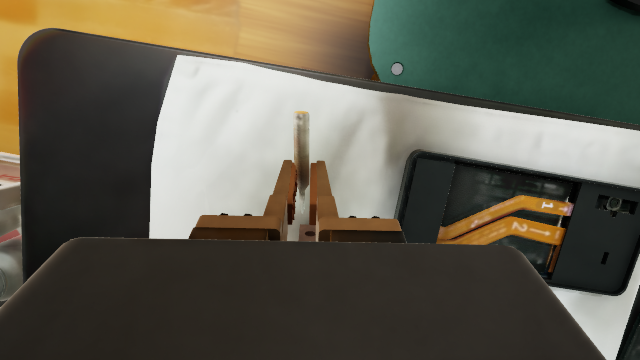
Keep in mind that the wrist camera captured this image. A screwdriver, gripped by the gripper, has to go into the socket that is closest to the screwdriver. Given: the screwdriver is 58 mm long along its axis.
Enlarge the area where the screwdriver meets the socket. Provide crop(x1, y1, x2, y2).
crop(190, 130, 380, 320)
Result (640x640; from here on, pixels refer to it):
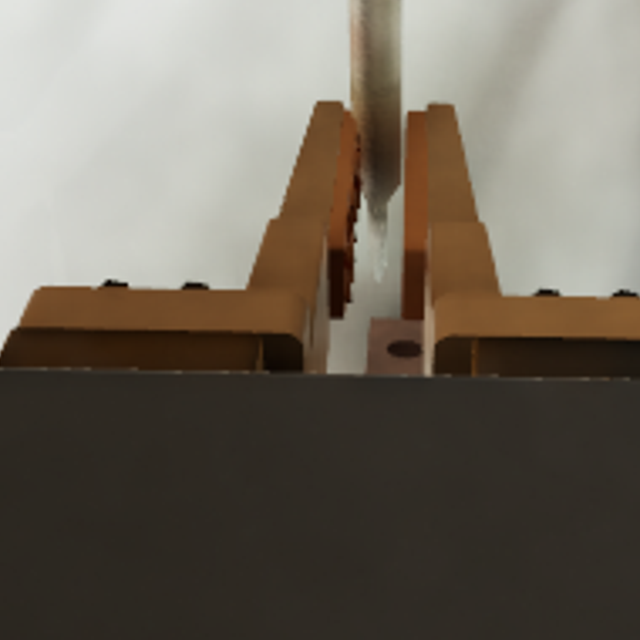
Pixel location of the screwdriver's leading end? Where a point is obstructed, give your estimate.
[378, 280]
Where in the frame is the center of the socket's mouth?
[405, 349]
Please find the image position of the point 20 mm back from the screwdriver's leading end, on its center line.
[377, 176]
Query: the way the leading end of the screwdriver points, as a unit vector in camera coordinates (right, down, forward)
[-0.02, 0.86, 0.51]
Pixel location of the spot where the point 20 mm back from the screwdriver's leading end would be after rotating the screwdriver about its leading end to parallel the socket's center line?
[376, 181]
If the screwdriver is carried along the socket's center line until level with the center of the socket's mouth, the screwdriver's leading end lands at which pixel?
[381, 422]
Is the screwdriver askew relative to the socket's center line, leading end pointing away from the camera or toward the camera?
Toward
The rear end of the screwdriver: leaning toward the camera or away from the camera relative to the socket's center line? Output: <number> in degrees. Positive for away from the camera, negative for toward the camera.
4.6
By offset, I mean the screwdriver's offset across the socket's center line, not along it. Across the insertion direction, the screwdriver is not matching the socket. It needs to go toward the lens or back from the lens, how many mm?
Back from the lens, 18 mm.
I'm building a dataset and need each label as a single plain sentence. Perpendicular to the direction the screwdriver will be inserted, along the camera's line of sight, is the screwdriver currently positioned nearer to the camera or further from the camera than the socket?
It is positioned nearer to the camera.
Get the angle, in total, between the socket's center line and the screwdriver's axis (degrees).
4.6°
